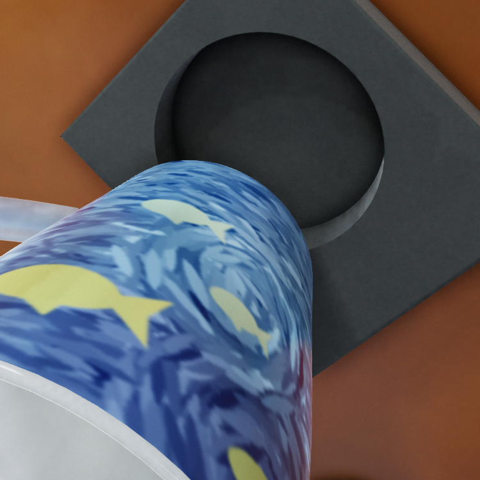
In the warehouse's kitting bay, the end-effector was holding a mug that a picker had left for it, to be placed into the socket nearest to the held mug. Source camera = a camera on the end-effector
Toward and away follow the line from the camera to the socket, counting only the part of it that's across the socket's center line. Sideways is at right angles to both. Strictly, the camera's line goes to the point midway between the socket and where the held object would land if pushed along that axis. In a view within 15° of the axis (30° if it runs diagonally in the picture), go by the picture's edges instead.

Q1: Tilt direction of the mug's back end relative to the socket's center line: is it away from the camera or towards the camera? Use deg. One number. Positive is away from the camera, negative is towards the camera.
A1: 4
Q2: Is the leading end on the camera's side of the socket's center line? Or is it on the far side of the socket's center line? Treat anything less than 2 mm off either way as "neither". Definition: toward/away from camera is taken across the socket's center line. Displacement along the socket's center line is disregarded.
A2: far side
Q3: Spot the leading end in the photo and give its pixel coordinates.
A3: (206, 255)
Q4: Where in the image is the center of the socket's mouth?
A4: (263, 147)
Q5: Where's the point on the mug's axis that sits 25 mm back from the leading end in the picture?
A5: (178, 303)
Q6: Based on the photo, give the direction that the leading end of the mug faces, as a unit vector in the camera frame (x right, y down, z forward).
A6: [0.32, -0.30, 0.90]
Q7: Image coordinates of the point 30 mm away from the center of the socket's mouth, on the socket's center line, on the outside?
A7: (241, 184)
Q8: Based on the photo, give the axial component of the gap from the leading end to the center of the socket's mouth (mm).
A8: 12.5
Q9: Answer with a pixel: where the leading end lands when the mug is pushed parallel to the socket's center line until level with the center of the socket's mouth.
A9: (217, 237)
